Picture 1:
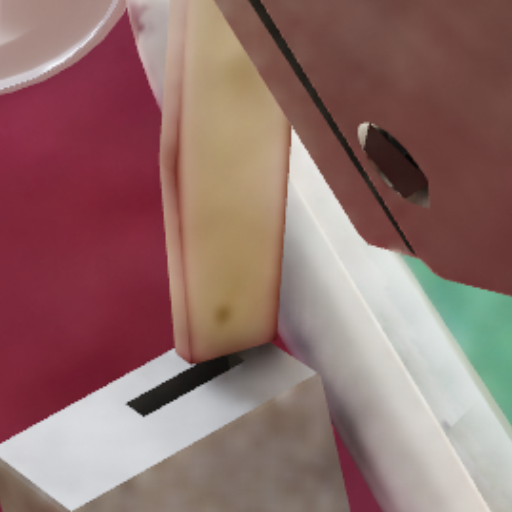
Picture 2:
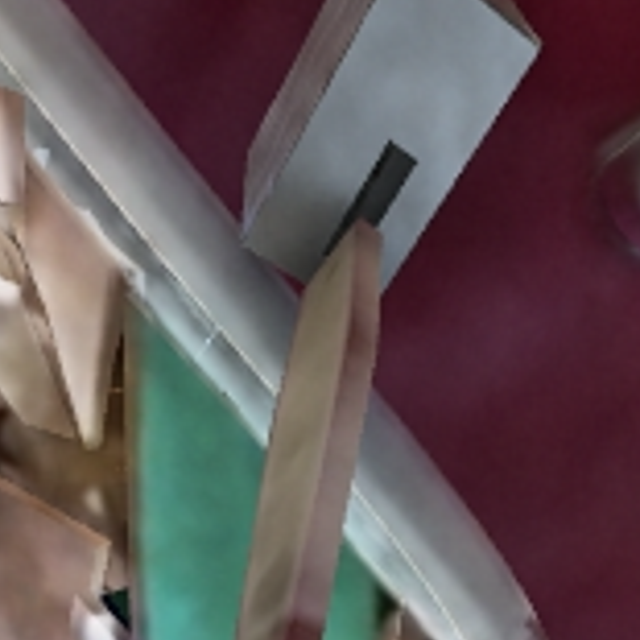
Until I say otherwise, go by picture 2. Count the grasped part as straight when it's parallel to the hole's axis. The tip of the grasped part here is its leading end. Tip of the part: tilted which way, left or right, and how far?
9° to the right
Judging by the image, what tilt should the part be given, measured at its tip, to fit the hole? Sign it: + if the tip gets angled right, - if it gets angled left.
-9°
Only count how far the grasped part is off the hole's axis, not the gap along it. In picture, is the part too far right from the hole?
No
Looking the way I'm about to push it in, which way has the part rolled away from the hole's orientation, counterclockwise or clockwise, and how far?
Clockwise, 3°.
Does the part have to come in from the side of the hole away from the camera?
Yes
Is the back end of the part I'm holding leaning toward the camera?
No.
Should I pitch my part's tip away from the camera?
Yes.
